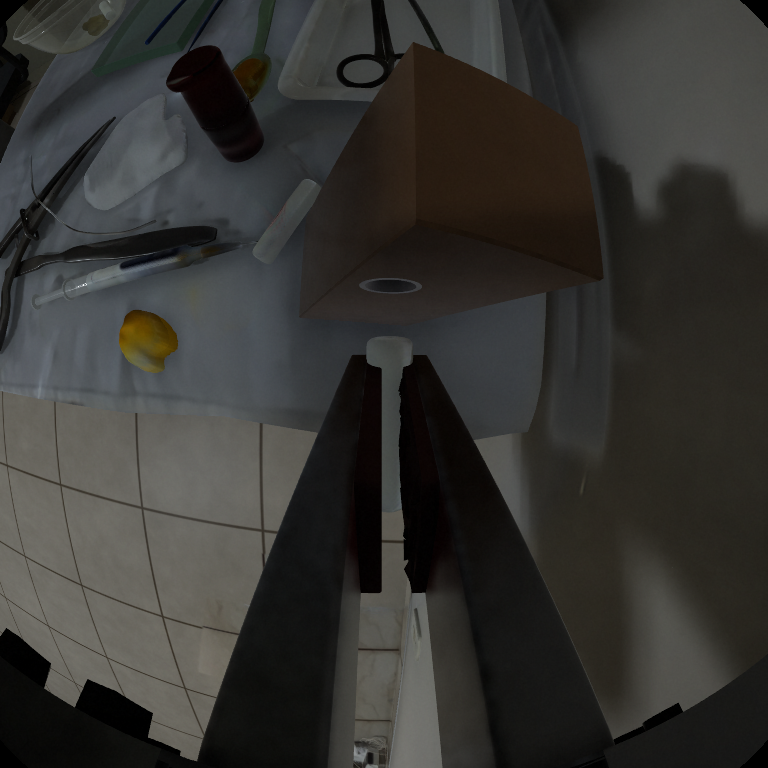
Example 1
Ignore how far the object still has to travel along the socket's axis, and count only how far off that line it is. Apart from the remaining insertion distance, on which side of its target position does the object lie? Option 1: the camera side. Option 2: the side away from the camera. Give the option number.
1
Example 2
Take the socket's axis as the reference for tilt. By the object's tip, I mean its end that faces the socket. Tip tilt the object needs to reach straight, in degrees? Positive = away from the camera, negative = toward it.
+12°
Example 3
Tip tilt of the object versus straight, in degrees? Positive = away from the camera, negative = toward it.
-12°
